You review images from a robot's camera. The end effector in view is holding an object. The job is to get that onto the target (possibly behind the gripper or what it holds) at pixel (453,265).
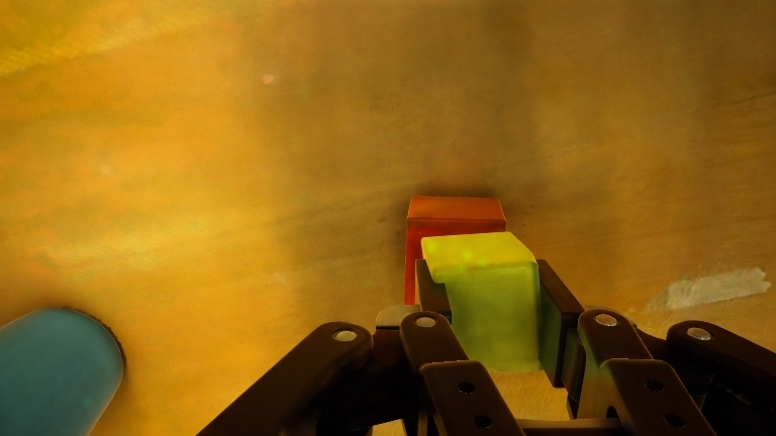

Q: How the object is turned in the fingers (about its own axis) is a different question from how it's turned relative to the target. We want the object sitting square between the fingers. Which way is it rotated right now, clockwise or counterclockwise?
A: Right now it's rotated counterclockwise, by 9°.

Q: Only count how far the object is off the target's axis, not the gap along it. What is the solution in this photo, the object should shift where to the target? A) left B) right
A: A

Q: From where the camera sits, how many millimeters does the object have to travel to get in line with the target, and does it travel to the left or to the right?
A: 5.3 mm, to the left

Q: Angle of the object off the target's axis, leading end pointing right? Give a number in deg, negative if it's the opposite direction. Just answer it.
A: 0

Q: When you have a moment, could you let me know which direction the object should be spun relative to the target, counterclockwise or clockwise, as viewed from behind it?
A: Clockwise

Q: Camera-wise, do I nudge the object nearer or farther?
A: farther

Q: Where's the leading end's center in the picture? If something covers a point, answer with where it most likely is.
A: (470, 279)

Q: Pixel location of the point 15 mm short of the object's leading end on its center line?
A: (474, 300)

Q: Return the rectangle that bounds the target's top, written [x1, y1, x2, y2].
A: [403, 217, 507, 310]

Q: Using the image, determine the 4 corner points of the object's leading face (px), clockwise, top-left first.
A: (420, 237), (511, 226), (519, 320), (433, 328)

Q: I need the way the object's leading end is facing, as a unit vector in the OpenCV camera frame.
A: [0.08, -0.31, 0.95]

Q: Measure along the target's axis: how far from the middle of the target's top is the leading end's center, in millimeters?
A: 23.0 mm

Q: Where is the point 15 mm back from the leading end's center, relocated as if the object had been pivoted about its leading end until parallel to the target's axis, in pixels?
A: (474, 300)

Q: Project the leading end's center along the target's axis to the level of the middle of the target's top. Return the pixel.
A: (466, 252)
